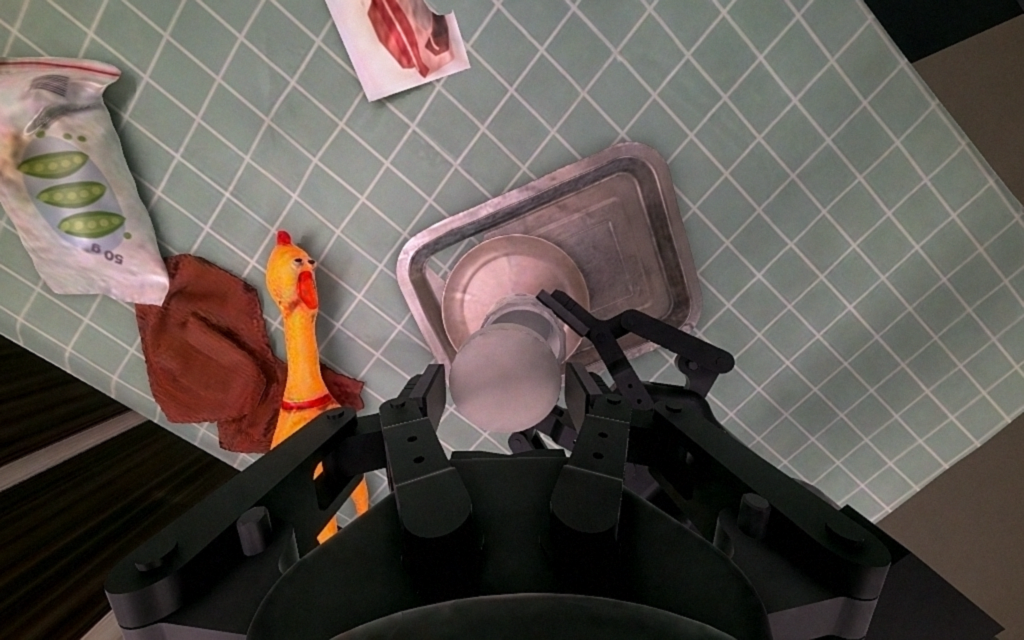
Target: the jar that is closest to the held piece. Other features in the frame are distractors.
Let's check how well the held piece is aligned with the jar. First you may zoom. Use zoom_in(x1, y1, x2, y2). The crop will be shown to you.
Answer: zoom_in(380, 240, 590, 450)
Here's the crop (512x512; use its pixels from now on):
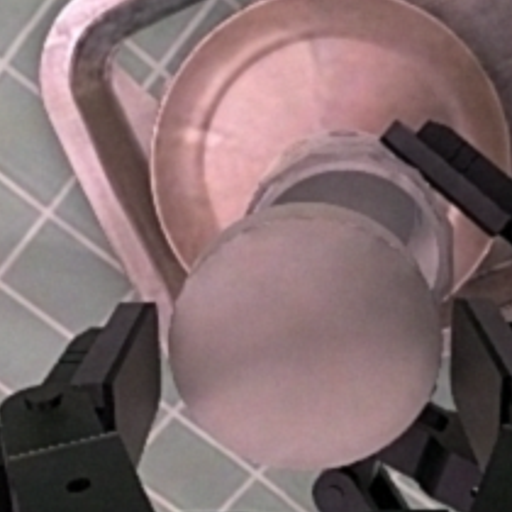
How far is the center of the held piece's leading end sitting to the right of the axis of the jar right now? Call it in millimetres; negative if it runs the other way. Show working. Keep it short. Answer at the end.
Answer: Leading end at (314, 331), jar at (344, 261)
Gap along the axis ≈ 15.6 mm
Pushed straight on, it lands at (314, 303)
Its miss has a component of 33.2 px to the left
Scale that way ≈ 4.44 px/mm
Offset = 33.2 / 4.44 = 7.5 mm
So: -7.5
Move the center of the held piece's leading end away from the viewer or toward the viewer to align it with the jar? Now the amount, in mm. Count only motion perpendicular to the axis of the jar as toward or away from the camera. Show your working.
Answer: Leading end at (314, 331), jar at (344, 261)
Gap along the axis ≈ 15.6 mm
Pushed straight on, it lands at (314, 303)
Its miss has a component of 39.4 px away from the viewer
Scale that way ≈ 4.19 px/mm
Offset = 39.4 / 4.19 = 9.4 mm
So: toward, 9.4 mm
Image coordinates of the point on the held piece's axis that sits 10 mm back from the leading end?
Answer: (315, 352)
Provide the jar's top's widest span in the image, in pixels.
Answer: 204 px
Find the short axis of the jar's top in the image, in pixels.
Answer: 192 px
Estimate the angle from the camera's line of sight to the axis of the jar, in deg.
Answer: 19°
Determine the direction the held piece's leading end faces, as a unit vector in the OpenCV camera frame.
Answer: [-0.03, -0.24, 0.97]
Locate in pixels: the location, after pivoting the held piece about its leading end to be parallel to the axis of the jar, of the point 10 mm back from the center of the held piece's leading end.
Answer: (314, 352)
